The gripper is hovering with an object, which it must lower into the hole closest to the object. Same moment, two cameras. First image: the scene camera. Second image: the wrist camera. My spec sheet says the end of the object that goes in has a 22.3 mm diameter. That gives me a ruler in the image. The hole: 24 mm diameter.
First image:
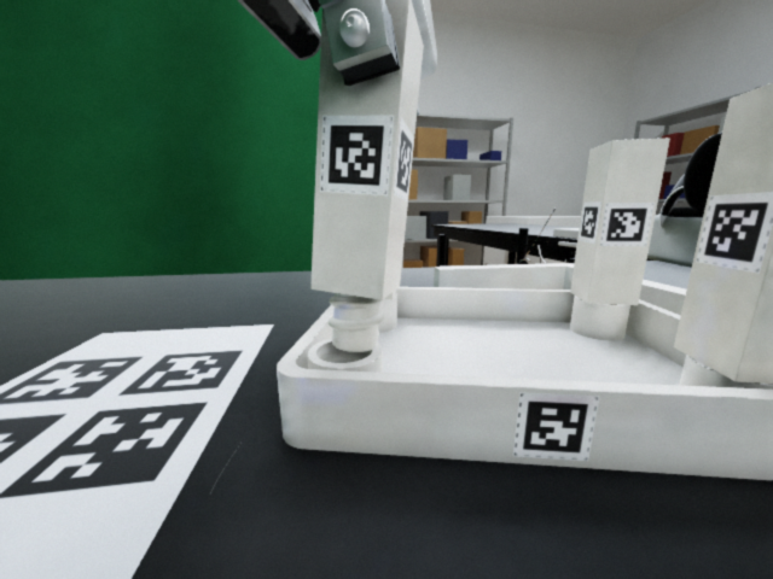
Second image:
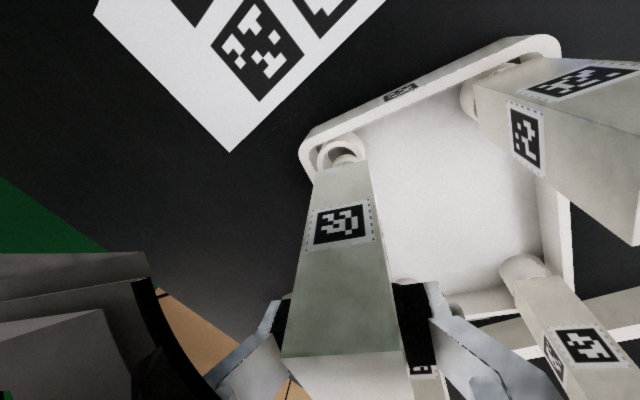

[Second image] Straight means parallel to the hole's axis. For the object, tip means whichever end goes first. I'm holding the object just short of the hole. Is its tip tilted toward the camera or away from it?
Toward the camera.
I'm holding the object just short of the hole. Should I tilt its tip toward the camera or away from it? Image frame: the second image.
Away from the camera.
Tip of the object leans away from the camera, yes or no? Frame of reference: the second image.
No
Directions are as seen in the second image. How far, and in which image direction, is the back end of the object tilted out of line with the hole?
5° to the right
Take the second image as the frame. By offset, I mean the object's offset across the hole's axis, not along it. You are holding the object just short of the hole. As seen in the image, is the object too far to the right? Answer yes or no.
Yes
